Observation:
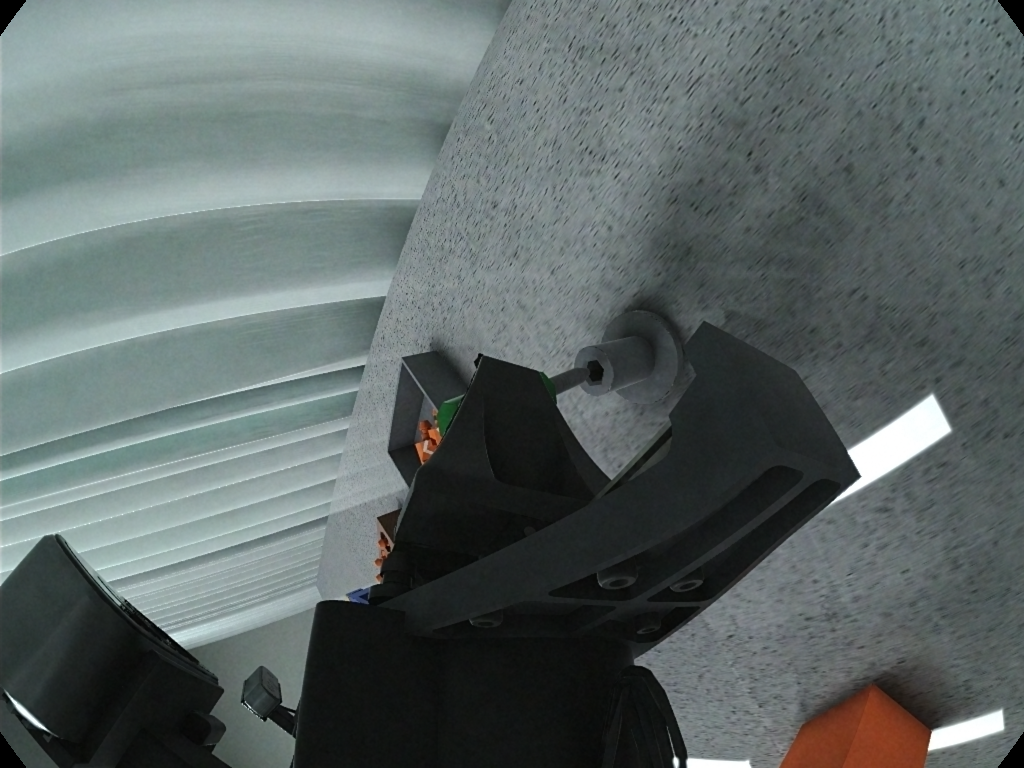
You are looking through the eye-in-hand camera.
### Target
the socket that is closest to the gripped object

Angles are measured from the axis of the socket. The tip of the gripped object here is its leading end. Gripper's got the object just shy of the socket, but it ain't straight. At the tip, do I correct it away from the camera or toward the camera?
Toward
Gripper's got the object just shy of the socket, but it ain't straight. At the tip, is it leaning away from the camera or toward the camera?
Away
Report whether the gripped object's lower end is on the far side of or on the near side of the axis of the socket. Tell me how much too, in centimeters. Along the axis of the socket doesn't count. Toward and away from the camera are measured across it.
0.19 cm to the near side
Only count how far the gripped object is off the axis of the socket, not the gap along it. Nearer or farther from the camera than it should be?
nearer
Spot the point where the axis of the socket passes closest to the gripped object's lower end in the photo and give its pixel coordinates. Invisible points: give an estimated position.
(584, 373)
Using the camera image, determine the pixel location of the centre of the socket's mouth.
(592, 371)
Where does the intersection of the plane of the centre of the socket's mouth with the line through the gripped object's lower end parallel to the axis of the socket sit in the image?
(595, 369)
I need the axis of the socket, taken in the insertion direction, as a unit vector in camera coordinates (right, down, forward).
[0.76, -0.21, 0.61]
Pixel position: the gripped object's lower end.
(587, 371)
